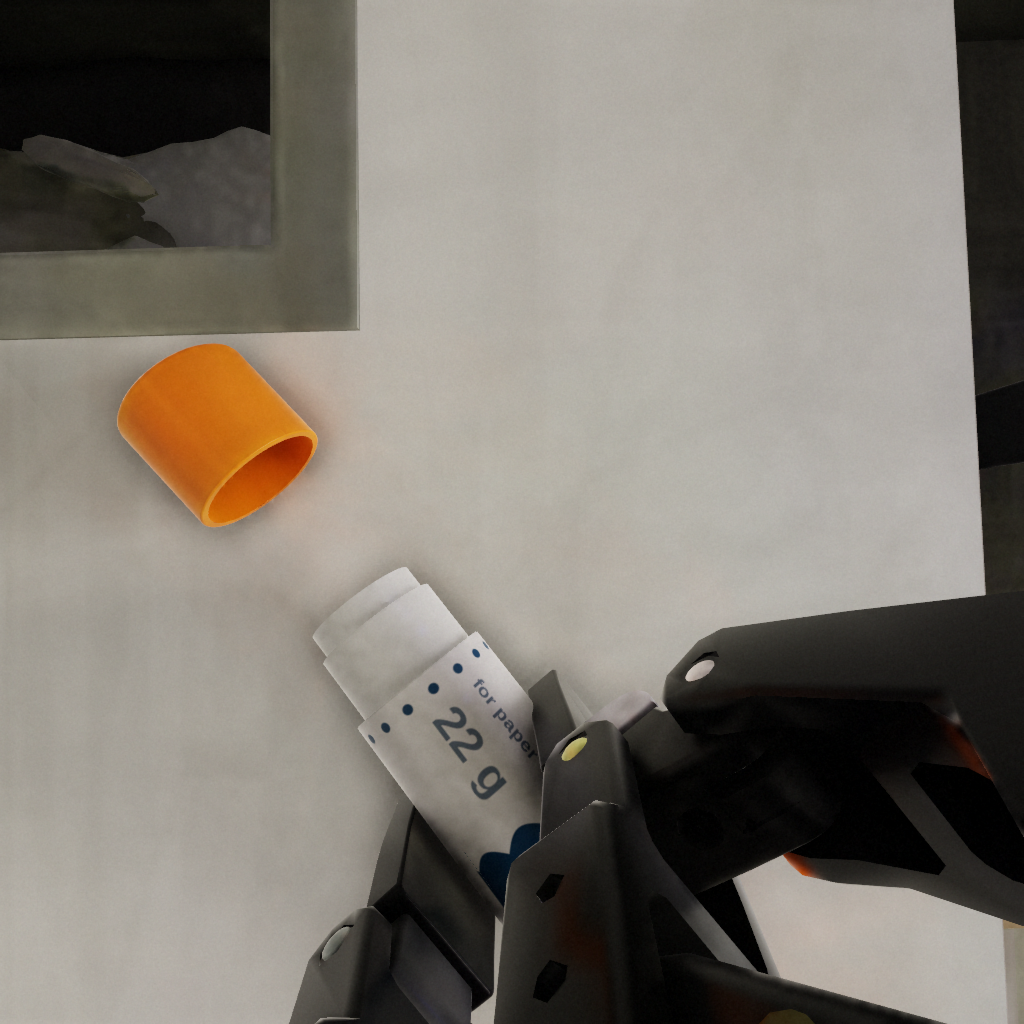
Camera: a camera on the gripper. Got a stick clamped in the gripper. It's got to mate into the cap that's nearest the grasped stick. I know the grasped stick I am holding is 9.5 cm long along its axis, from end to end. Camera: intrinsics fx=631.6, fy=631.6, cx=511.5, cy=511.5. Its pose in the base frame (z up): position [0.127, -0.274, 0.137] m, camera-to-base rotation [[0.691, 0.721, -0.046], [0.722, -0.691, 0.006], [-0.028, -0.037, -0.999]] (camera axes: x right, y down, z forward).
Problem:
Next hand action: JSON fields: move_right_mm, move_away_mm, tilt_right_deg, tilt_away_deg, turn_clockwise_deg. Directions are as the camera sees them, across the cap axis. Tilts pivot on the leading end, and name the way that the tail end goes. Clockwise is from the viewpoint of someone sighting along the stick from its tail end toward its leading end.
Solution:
{"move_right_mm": 2.2, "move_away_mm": 3.9, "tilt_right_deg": 5, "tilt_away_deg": 4, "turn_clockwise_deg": 0}
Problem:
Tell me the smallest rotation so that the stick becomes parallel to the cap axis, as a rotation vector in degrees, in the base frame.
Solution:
[0, 5, 4]
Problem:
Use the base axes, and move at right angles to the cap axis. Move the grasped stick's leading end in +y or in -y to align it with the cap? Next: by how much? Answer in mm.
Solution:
+y, 1 mm
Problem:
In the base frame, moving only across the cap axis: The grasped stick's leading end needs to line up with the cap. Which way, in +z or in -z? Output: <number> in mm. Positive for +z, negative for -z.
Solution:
-4
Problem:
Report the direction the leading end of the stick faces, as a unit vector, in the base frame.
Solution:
[-0.99, 0.08, -0.08]
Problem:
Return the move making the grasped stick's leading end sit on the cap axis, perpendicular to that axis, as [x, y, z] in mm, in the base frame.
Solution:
[0.0, 1.2, -4.3]
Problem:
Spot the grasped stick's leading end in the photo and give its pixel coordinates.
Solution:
(361, 602)
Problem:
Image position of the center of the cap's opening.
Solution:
(263, 480)
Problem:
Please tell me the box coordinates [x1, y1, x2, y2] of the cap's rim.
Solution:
[208, 436, 312, 523]
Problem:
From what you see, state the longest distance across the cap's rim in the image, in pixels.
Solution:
129 px
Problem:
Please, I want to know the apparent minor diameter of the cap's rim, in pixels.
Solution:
43 px
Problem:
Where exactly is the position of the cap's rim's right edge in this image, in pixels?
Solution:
(312, 440)
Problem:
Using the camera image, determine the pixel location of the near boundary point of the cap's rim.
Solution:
(247, 462)
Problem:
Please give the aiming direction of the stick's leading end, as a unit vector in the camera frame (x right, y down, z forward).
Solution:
[-0.63, -0.77, 0.13]
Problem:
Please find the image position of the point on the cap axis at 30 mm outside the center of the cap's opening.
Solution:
(366, 590)
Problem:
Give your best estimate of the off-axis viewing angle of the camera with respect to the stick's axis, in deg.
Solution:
81 degrees
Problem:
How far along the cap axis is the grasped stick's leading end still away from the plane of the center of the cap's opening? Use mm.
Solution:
32 mm
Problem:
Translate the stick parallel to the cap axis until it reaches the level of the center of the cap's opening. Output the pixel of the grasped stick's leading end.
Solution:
(249, 482)
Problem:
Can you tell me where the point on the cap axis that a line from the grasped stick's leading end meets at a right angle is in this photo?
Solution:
(371, 596)
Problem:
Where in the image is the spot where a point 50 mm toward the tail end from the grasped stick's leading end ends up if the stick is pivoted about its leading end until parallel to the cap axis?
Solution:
(545, 799)
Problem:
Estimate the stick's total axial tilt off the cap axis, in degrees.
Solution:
7 degrees
